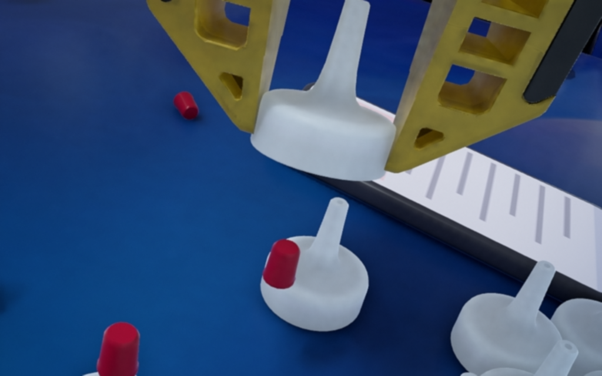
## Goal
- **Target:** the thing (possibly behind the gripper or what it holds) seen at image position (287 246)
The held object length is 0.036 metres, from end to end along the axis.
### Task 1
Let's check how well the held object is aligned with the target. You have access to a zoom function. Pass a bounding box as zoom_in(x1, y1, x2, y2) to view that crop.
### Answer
zoom_in(180, 0, 520, 340)
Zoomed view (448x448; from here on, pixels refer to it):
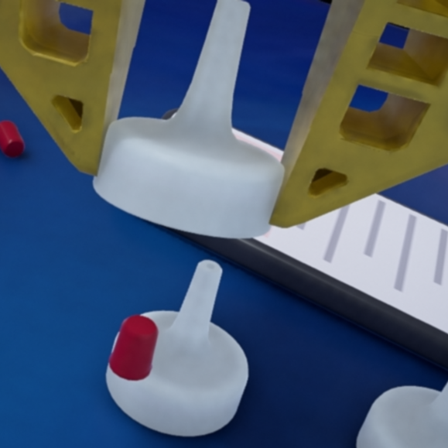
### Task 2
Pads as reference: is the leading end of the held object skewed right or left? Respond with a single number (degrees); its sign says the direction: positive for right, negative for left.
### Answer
1.1
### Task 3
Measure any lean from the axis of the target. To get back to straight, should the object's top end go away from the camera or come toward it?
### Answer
Toward
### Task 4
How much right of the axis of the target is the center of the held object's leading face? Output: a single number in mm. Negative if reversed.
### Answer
1.2
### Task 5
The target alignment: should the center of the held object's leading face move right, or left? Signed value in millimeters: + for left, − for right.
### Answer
1.2
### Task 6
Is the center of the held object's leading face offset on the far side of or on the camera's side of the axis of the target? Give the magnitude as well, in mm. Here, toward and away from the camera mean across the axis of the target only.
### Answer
far side, 1.4 mm
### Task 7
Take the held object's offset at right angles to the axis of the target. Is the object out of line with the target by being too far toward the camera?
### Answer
No
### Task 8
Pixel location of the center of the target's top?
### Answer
[141, 324]
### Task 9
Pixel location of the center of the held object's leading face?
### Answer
[182, 204]
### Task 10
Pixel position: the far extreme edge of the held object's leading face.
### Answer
[188, 184]
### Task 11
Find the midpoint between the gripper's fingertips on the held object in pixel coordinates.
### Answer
[184, 193]
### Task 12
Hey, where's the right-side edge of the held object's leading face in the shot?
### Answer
[271, 227]
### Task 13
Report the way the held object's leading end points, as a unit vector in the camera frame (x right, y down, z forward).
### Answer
[-0.24, 0.92, 0.30]
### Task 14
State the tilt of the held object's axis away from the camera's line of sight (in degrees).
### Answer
75.4 deg
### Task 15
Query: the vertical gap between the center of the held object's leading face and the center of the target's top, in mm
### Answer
26.7 mm
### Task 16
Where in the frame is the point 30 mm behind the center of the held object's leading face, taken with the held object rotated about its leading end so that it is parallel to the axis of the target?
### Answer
[226, 47]
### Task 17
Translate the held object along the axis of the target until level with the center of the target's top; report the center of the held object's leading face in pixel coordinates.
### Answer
[148, 321]
